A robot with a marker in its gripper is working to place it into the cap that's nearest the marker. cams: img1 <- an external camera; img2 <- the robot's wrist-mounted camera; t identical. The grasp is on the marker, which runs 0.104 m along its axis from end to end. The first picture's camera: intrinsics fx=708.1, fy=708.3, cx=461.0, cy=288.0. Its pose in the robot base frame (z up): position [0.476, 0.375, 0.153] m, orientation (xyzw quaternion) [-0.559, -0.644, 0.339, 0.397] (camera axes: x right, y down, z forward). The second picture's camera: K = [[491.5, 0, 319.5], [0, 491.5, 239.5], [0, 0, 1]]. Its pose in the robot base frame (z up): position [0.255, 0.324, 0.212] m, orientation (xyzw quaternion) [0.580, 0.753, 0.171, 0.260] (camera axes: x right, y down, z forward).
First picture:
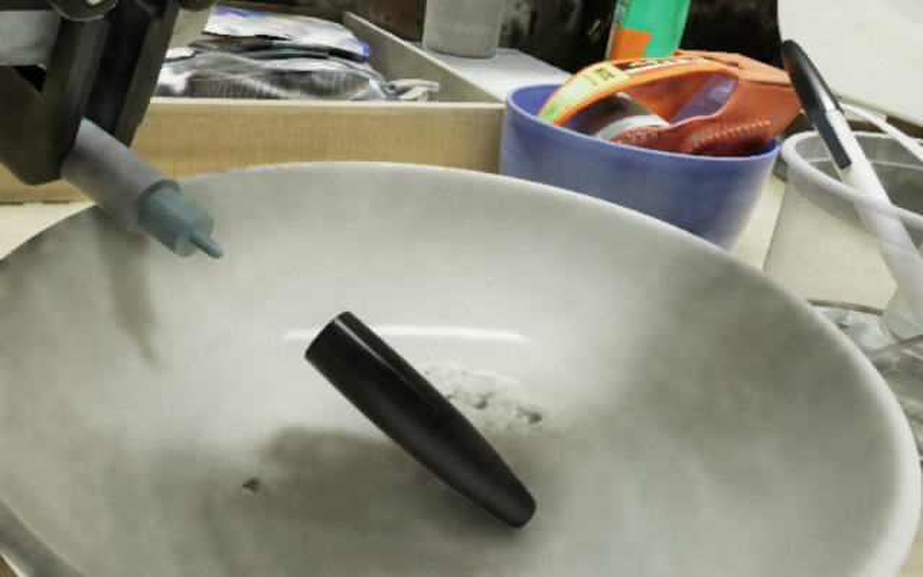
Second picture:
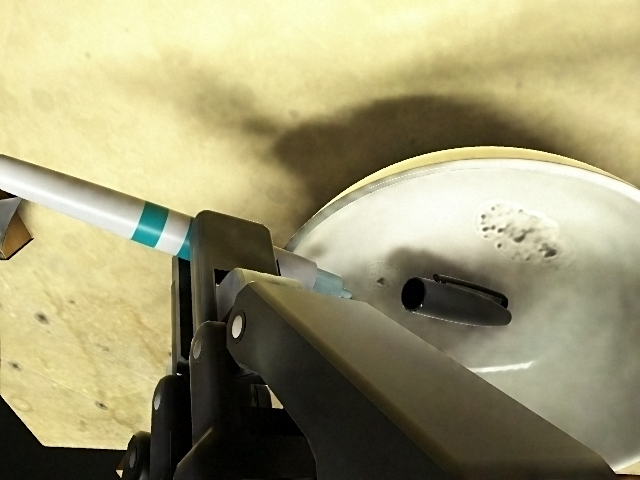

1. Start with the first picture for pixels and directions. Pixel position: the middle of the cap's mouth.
(326, 334)

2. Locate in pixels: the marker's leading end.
(222, 255)

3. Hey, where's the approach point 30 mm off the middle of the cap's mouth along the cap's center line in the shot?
(213, 231)

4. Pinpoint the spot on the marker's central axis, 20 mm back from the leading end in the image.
(141, 197)

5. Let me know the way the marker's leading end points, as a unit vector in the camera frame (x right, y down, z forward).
[0.81, 0.56, -0.16]

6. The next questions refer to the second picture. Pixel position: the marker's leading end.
(351, 295)

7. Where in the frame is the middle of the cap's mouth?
(413, 293)

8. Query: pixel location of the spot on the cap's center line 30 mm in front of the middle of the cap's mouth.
(342, 275)

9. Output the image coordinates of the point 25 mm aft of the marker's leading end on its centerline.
(282, 271)

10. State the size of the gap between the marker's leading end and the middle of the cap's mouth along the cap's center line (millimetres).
23.3

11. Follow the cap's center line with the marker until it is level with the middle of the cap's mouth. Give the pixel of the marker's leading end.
(404, 307)

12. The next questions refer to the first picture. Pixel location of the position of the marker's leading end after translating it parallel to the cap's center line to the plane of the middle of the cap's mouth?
(313, 339)

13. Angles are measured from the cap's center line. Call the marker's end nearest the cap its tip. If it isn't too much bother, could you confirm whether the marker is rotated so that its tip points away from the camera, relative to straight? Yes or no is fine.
No

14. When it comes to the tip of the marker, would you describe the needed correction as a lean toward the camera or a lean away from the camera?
Away

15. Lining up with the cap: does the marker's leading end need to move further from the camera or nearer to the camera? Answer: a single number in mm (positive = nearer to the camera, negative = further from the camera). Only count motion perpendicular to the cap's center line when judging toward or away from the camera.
-5.4

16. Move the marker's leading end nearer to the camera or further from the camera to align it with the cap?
further

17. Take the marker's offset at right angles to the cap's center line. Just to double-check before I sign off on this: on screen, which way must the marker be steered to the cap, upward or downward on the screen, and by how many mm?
Upward, 2.3 mm

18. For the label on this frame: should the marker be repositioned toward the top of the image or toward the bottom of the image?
Top

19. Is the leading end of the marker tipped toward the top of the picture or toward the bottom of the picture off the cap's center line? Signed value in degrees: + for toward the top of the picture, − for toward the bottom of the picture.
+6
